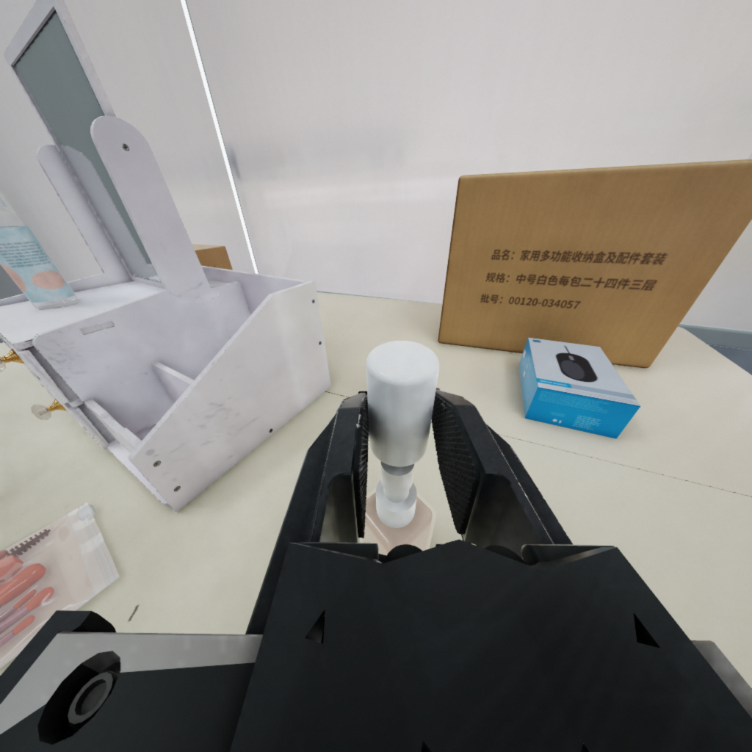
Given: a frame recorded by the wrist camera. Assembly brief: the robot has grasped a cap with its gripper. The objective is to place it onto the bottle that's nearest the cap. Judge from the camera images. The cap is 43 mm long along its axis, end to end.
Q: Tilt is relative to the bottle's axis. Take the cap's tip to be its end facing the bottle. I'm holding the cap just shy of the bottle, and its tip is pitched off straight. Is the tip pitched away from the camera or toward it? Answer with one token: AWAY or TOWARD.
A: AWAY
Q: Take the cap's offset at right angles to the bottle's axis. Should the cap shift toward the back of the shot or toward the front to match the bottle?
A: Toward the front
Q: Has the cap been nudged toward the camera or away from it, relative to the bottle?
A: Away from it
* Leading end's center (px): (398, 441)
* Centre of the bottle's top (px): (397, 459)
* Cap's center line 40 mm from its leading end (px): (402, 363)
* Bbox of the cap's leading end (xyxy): [369, 419, 427, 467]
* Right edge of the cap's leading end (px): (427, 443)
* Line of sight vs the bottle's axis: 37.7°
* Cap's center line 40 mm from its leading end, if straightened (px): (401, 358)
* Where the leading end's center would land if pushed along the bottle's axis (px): (397, 453)
